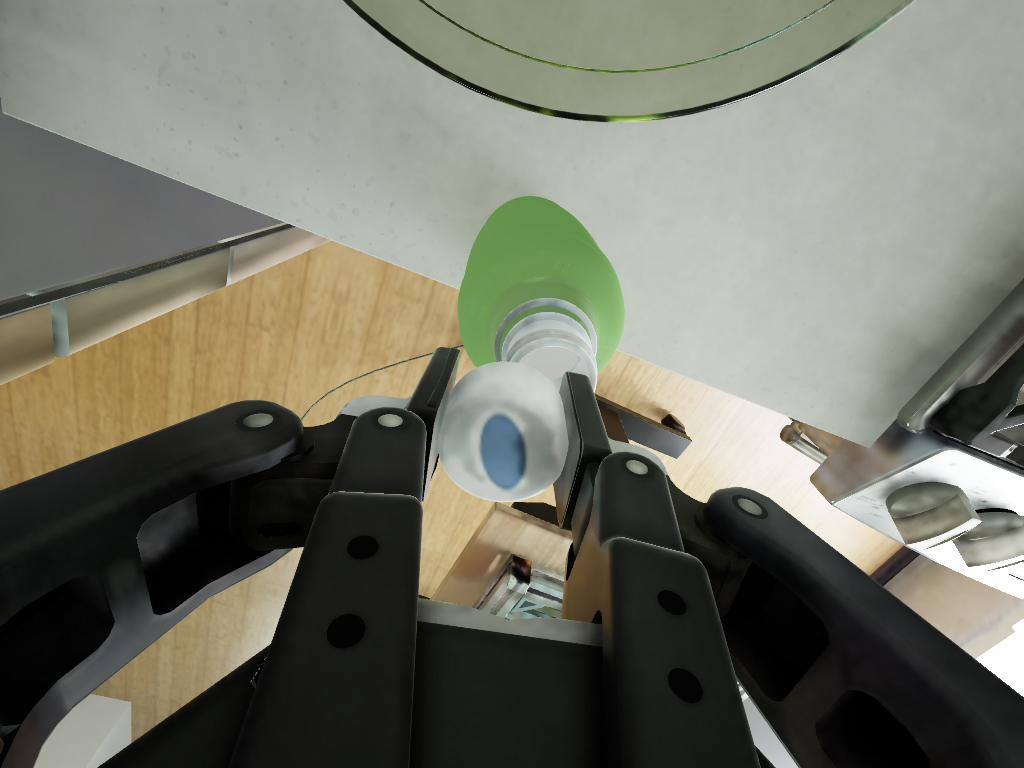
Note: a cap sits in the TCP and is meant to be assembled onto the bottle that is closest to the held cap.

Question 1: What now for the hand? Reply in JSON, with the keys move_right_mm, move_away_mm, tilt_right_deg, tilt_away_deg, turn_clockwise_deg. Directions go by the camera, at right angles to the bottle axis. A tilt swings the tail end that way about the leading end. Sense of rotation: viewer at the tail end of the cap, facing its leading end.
{"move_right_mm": 12.7, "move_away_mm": -1.7, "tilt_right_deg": 0, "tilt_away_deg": 1, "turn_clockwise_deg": 0}

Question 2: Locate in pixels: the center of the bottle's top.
[551, 383]

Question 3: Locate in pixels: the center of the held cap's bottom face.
[505, 414]

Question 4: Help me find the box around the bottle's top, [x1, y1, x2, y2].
[505, 340, 597, 422]

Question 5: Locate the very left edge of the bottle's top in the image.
[505, 385]

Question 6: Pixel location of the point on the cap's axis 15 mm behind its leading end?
[503, 448]

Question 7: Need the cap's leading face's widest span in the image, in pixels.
117 px

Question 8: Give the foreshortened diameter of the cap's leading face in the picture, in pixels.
100 px

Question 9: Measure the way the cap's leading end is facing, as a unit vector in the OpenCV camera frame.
[0.02, -0.44, 0.90]

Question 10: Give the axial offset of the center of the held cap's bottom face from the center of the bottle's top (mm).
13.2 mm

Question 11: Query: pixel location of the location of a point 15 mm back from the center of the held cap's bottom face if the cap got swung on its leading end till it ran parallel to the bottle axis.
[503, 449]

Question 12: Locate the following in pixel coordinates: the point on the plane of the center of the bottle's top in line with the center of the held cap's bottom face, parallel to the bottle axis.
[506, 390]
